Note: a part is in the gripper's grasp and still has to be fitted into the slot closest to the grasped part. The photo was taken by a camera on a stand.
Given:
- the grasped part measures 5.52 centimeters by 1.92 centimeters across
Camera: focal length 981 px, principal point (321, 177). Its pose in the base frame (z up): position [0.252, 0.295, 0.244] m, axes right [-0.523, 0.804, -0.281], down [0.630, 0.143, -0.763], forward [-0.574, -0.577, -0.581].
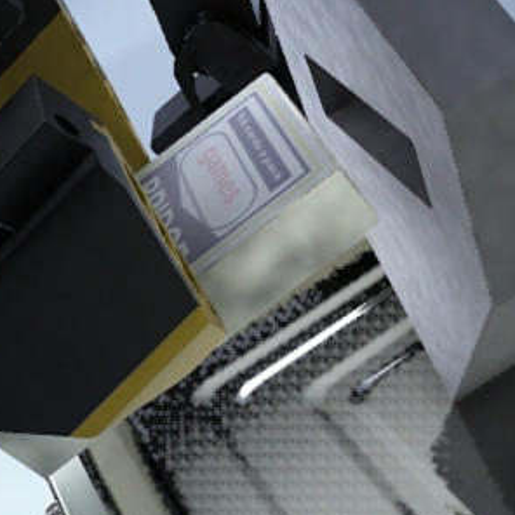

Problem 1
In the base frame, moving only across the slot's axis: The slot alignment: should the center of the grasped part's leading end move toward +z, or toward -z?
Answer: -z
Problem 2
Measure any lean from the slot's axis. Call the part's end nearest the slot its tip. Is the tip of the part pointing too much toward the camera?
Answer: Yes
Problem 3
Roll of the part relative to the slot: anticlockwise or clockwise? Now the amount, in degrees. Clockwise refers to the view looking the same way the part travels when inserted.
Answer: 2° anticlockwise
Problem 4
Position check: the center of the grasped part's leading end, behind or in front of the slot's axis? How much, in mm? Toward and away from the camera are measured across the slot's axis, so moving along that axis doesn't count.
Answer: 1 mm in front
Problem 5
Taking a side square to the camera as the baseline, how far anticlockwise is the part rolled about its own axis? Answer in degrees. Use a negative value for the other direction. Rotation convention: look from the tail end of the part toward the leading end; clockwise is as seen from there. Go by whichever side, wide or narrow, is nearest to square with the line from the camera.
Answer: -33
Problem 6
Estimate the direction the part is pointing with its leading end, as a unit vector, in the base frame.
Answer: [-0.78, 0.57, 0.26]
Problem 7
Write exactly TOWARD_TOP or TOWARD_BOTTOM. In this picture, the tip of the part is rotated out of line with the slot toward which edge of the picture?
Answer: TOWARD_TOP
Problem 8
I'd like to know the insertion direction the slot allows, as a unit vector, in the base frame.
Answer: [-0.87, 0.50, 0.00]
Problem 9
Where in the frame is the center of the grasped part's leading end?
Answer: (321, 139)
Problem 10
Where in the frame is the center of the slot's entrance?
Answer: (363, 126)
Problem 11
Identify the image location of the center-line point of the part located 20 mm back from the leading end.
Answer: (255, 190)
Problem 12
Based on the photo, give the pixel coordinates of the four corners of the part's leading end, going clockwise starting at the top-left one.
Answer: (266, 68), (305, 118), (383, 221), (340, 166)
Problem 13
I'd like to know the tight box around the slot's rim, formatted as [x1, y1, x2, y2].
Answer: [303, 52, 433, 211]
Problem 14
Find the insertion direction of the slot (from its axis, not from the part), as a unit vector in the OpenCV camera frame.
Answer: [0.86, -0.47, 0.21]
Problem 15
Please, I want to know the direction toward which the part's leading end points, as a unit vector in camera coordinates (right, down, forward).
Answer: [0.79, -0.61, -0.03]
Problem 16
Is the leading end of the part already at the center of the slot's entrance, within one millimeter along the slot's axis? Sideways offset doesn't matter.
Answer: no
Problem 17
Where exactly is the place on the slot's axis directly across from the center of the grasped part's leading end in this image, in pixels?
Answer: (324, 147)
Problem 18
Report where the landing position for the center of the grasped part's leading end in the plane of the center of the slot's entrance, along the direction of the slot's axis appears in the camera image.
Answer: (360, 117)
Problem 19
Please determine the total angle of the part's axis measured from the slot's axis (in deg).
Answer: 16
